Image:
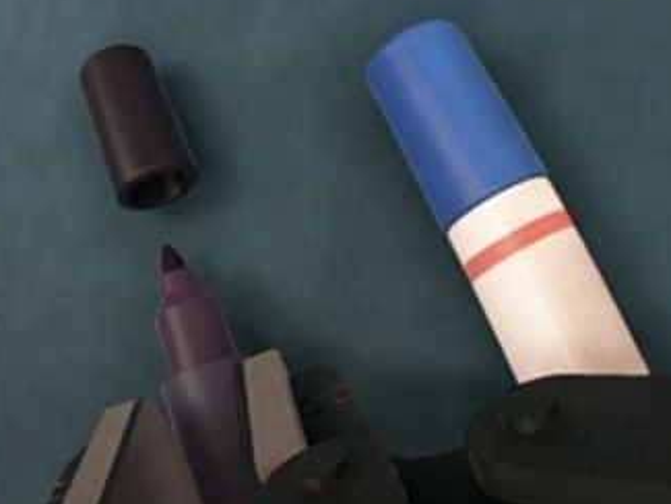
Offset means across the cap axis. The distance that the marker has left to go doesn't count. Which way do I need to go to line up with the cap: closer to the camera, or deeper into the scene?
Deeper into the scene.

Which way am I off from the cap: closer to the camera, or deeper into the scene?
Closer to the camera.

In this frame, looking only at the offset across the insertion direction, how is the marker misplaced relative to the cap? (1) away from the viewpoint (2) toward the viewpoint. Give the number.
2

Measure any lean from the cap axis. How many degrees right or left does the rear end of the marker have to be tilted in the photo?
3° right.

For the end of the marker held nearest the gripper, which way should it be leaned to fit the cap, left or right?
right

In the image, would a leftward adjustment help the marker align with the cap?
No

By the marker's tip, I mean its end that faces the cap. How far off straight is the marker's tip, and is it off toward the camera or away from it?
2°, away from the camera
